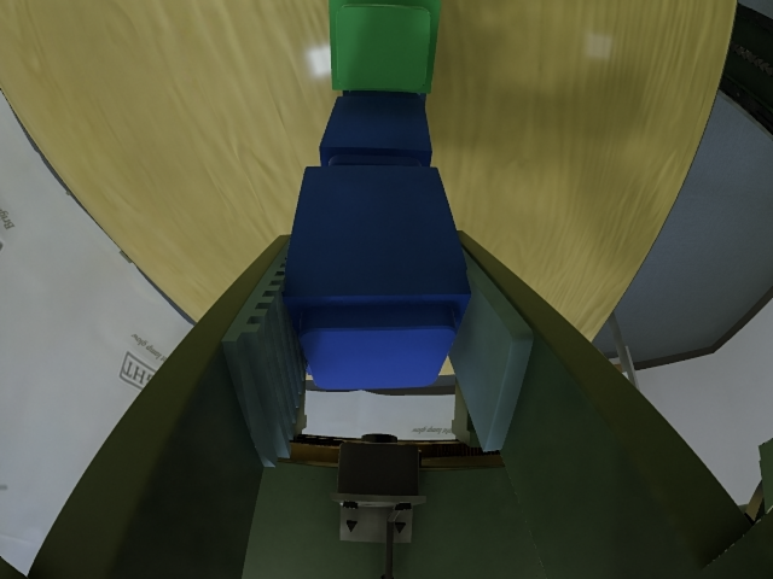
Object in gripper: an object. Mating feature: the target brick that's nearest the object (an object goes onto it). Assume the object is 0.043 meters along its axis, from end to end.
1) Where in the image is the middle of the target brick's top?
x=373, y=201
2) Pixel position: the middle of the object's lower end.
x=370, y=215
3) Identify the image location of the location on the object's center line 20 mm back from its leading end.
x=372, y=271
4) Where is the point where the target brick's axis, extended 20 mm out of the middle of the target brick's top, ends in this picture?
x=369, y=250
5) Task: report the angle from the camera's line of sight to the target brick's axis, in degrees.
40 degrees
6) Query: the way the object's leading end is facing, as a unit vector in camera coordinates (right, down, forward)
[-0.06, -0.79, 0.60]
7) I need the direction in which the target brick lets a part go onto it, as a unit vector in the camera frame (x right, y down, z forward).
[0.02, -0.81, 0.58]
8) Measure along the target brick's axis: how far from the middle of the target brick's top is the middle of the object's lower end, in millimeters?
10.6 mm
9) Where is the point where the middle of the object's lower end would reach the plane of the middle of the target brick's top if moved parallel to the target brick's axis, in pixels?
x=372, y=191
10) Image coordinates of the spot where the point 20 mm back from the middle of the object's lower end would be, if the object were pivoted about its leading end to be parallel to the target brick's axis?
x=365, y=273
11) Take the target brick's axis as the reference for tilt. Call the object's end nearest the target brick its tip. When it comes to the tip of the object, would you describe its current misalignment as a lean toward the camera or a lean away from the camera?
Away
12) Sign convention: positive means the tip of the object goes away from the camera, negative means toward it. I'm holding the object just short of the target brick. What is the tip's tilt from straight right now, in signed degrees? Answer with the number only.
2
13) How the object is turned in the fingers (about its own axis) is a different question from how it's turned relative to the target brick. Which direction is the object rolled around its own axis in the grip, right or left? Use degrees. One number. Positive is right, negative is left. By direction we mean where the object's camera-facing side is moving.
1
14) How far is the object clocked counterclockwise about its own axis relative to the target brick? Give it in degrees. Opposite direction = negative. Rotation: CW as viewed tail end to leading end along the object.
-1
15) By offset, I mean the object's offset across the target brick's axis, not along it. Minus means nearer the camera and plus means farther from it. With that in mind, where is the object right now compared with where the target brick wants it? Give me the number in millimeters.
-3.9 mm
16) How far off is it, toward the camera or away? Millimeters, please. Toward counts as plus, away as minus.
+3.9 mm
